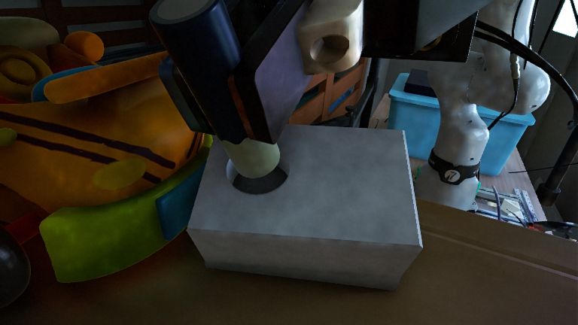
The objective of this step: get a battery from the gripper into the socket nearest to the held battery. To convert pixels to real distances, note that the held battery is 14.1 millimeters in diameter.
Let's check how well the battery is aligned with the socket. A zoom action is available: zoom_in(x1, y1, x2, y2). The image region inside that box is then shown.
zoom_in(100, 0, 360, 260)
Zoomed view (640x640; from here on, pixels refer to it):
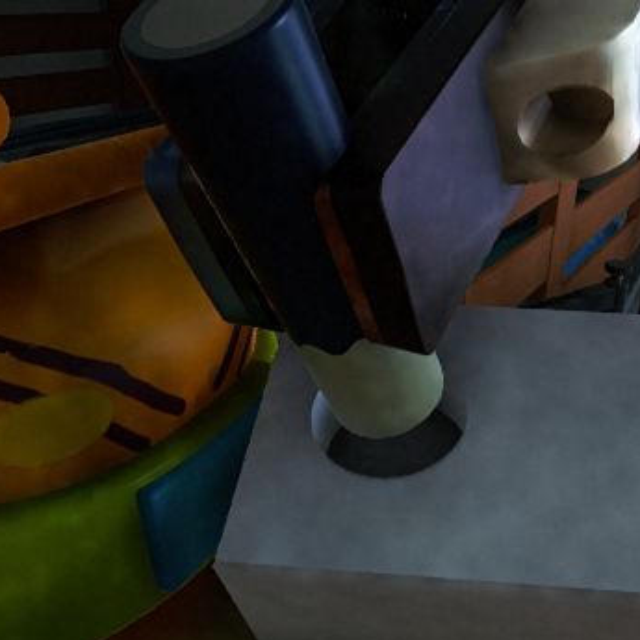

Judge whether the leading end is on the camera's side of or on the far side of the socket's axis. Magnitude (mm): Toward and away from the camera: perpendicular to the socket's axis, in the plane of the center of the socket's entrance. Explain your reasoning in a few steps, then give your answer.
Leading end at x=391, y=397, socket at x=389, y=411
Gap along the axis ≈ 2.2 mm
Pushed straight in, it lands at x=392, y=407
Its miss has a component of 3.1 px away from the camera
Scale that way ≈ 6.4 px/mm
Offset = 3.1 / 6.4 = 0.5 mm
=> far side, 0.5 mm

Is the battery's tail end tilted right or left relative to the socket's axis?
left

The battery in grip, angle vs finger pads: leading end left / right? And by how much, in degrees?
0 degrees

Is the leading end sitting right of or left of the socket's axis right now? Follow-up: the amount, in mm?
right, 0.4 mm

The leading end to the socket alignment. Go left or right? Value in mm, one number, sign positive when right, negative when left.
-0.4

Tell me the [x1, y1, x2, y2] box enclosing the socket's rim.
[311, 351, 468, 478]

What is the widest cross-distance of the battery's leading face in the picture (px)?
113 px

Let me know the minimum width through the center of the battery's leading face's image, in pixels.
86 px

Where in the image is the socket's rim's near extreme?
x=400, y=477

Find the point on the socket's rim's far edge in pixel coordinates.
x=380, y=352

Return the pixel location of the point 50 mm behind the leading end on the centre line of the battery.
x=208, y=13

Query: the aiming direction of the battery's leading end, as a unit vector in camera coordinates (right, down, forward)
[0.20, 0.58, 0.79]

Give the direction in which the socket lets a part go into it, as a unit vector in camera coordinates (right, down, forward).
[0.02, 0.60, 0.80]

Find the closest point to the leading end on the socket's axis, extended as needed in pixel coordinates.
x=388, y=400

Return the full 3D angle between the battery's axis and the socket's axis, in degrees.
11 degrees
